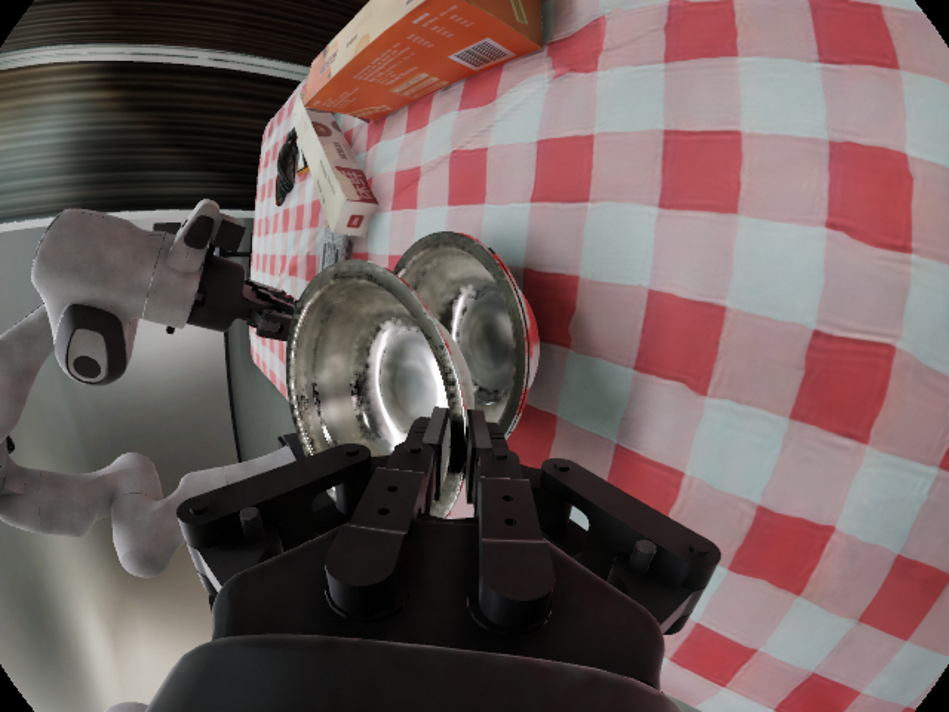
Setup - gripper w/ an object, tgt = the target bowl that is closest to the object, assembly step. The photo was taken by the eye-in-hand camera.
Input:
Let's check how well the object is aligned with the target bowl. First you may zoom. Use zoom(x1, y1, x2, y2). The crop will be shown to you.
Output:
zoom(190, 40, 720, 570)
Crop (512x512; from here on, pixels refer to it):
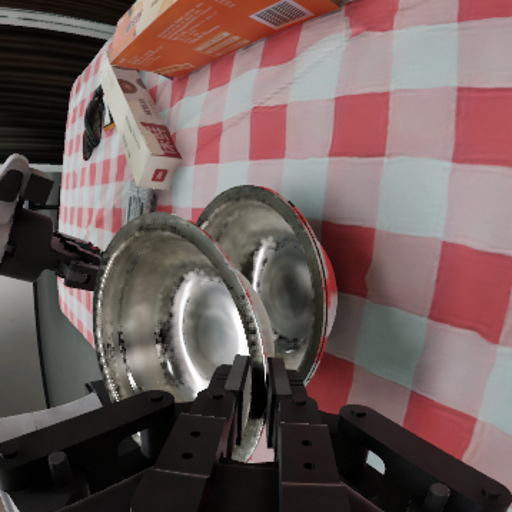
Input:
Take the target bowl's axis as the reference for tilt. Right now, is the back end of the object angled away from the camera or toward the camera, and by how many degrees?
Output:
Toward the camera, 11 degrees
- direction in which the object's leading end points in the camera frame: [0.58, -0.13, 0.80]
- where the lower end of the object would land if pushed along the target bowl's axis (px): [245, 332]
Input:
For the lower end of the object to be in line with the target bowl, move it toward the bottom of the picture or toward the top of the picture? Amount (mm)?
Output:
20.9 mm up
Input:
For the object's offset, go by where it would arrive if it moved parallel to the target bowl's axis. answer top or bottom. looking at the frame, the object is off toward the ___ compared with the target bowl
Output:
bottom
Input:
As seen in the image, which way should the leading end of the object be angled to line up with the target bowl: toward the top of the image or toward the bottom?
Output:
bottom
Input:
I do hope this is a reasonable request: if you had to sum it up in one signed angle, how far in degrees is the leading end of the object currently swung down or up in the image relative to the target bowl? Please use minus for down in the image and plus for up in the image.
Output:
+3°
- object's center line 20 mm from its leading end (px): [192, 344]
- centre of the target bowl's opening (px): [238, 297]
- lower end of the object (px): [218, 336]
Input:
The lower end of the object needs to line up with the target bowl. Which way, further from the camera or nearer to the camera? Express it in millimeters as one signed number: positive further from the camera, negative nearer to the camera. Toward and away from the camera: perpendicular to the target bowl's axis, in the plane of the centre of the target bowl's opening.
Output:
1.9
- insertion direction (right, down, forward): [0.74, -0.10, 0.67]
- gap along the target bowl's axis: 19.0 mm
